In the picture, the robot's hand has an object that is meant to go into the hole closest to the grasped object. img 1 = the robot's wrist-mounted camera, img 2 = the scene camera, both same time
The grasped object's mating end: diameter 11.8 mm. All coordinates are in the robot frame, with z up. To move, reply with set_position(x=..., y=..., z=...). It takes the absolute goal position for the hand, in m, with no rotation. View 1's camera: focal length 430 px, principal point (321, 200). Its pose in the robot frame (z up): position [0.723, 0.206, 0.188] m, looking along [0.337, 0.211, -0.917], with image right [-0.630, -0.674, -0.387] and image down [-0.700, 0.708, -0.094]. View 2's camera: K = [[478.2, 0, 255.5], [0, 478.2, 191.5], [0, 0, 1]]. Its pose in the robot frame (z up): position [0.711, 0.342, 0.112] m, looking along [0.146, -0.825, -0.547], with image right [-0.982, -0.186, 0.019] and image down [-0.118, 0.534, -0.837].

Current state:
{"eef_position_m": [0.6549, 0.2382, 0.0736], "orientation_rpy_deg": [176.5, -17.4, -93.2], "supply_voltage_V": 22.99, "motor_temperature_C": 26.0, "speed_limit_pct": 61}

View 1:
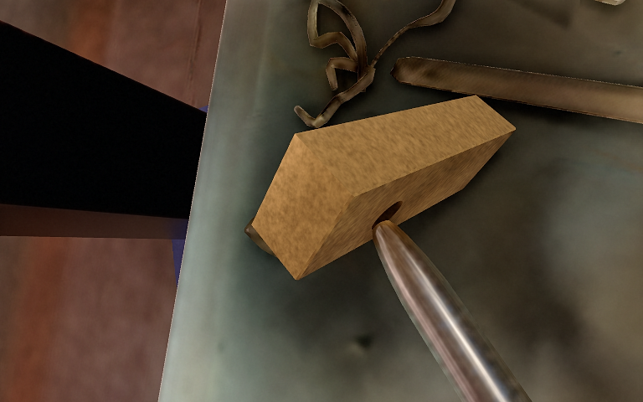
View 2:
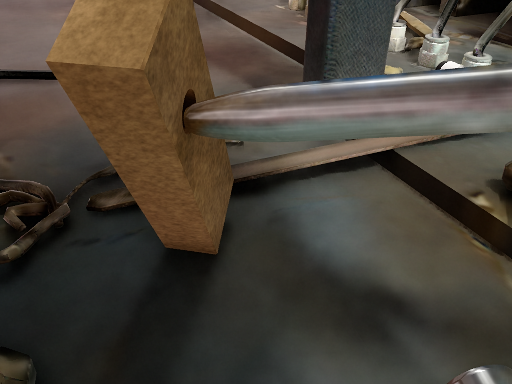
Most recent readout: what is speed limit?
61%
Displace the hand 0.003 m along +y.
set_position(x=0.6549, y=0.2412, z=0.0736)
